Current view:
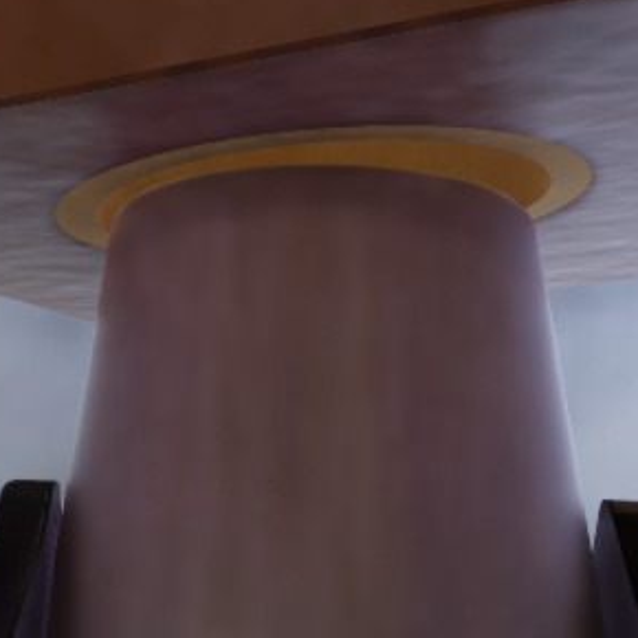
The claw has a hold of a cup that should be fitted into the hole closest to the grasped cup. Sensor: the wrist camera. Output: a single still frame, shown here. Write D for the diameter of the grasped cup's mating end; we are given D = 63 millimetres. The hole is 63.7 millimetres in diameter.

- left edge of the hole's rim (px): (96, 224)
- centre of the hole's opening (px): (323, 206)
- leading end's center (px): (323, 219)

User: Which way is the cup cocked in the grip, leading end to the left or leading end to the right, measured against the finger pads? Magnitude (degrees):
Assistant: left, 1°

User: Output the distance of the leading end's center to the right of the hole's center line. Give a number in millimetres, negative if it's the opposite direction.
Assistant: -0.1

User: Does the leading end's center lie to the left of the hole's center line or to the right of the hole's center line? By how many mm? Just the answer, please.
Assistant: left, 0.1 mm
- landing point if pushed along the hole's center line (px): (321, 196)
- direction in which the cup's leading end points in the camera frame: [0.01, -0.96, 0.27]

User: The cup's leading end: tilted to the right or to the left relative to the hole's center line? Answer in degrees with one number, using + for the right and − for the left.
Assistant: 5

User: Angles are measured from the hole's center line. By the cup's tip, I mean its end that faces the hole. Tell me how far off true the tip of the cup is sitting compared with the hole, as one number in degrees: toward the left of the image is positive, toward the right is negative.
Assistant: -5°
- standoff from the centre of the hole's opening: 3.2 mm

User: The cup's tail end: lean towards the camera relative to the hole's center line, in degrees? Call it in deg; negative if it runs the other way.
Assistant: 1
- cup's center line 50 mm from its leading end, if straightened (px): (353, 601)

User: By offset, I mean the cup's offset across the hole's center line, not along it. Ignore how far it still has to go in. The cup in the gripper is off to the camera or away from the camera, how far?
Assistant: To the camera, 5.8 mm.

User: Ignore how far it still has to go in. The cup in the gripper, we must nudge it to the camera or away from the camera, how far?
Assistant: Away from the camera, 5.8 mm.
